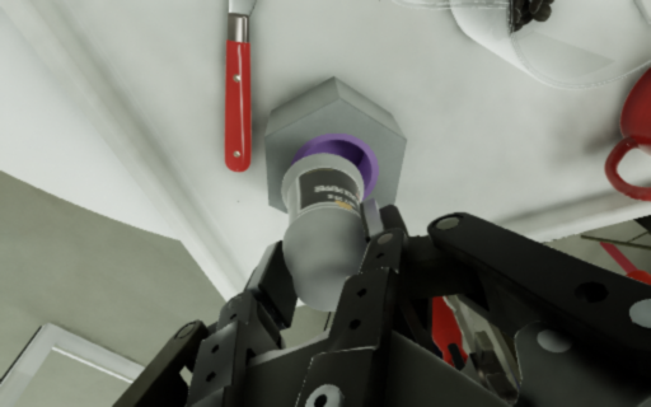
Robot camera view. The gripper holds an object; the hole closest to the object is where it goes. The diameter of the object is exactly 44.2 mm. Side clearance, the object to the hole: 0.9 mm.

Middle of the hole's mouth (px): (334, 174)
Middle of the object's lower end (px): (322, 189)
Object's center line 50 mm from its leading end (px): (328, 252)
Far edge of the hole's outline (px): (337, 205)
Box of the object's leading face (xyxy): [282, 152, 363, 221]
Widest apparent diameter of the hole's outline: 75 px
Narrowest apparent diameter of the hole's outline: 65 px
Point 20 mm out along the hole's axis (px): (336, 192)
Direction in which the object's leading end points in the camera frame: [-0.05, -0.56, 0.82]
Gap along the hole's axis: 23.9 mm
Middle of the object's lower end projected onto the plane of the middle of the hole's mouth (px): (321, 168)
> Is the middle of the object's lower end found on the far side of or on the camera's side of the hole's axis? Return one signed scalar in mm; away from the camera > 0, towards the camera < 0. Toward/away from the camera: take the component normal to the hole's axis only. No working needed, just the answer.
-5.5
